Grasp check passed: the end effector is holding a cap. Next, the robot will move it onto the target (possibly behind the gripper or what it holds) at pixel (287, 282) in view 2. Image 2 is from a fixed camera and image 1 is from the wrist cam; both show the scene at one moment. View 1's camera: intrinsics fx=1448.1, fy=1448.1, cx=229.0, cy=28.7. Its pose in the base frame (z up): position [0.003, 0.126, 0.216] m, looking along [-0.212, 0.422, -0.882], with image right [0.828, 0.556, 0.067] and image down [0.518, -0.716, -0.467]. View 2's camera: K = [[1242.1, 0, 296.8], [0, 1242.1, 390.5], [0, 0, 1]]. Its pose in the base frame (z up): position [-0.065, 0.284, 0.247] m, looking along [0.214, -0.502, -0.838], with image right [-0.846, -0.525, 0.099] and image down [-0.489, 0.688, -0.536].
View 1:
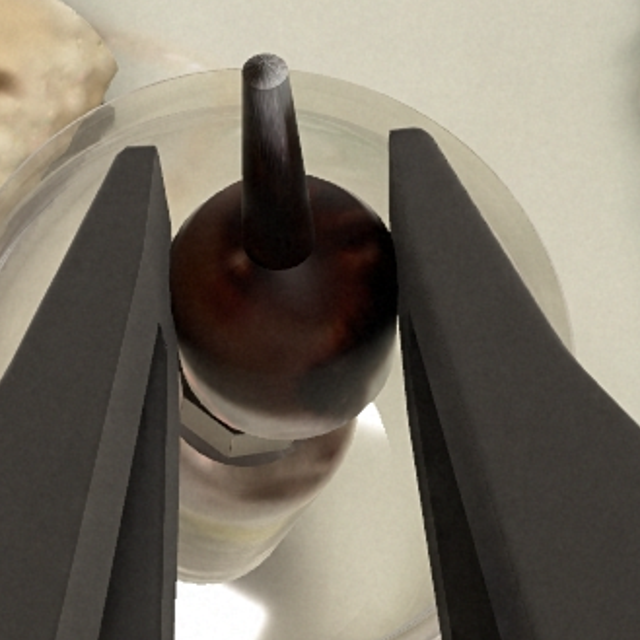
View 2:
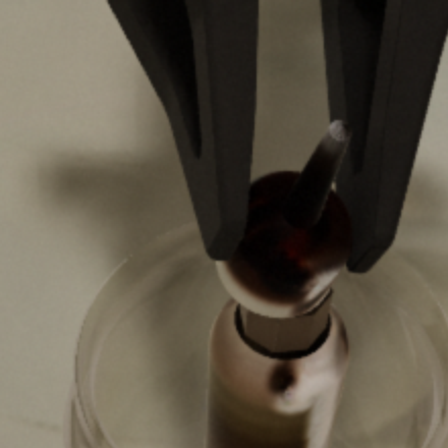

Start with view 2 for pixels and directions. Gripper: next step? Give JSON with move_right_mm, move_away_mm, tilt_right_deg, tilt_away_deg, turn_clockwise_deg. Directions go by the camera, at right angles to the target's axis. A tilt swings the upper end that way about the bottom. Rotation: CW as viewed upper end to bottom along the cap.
{"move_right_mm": 2.8, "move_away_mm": 0.3, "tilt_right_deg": -9, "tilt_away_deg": 10, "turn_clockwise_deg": 0}
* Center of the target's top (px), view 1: x=254, y=354
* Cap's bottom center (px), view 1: x=287, y=343
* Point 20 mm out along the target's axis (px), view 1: x=273, y=291
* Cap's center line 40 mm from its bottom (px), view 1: x=265, y=89
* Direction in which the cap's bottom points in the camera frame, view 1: [0.07, 0.63, 0.77]
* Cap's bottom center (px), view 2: x=273, y=265
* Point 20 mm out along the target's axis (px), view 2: x=299, y=205
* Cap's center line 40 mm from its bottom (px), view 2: x=336, y=139
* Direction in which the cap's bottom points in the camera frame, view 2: [-0.24, 0.35, 0.91]
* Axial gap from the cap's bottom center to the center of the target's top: 4 mm
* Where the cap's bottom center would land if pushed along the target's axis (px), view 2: x=271, y=281
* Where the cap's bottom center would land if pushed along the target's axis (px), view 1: x=283, y=356
